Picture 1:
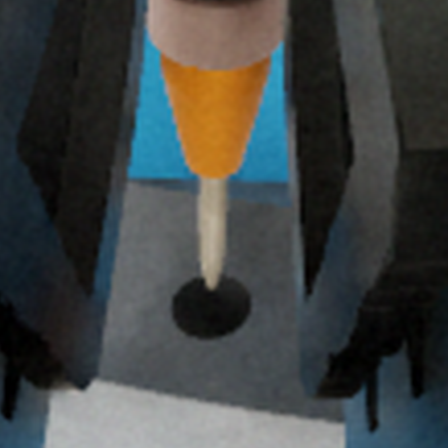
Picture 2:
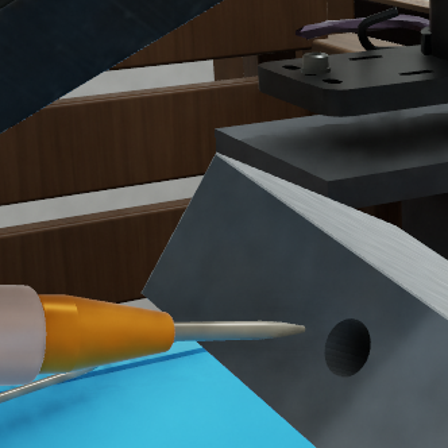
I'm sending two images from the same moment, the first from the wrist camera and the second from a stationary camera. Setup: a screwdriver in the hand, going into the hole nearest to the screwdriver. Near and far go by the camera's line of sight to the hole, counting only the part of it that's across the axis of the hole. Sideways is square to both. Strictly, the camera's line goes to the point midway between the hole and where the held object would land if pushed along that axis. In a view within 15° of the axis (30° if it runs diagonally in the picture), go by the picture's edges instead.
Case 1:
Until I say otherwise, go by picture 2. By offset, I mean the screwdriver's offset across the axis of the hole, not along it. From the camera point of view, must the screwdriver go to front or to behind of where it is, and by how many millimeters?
To front, 2 mm
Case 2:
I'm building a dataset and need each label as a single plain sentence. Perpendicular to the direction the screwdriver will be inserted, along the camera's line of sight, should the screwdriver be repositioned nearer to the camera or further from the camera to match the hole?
It should be repositioned nearer to the camera.
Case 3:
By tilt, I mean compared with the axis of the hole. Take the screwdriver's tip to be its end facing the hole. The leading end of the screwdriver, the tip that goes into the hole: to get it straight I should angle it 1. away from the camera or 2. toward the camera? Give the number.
1
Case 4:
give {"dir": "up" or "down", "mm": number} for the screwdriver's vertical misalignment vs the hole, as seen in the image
{"dir": "up", "mm": 1}
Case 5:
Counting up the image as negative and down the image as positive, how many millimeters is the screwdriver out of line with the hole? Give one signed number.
-1 mm
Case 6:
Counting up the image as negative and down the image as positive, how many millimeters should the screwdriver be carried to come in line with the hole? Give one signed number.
+1 mm
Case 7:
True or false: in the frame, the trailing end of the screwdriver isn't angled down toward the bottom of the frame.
False
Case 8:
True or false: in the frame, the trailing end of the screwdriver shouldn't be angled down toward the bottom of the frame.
True
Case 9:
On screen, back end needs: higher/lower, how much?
Higher, 14°
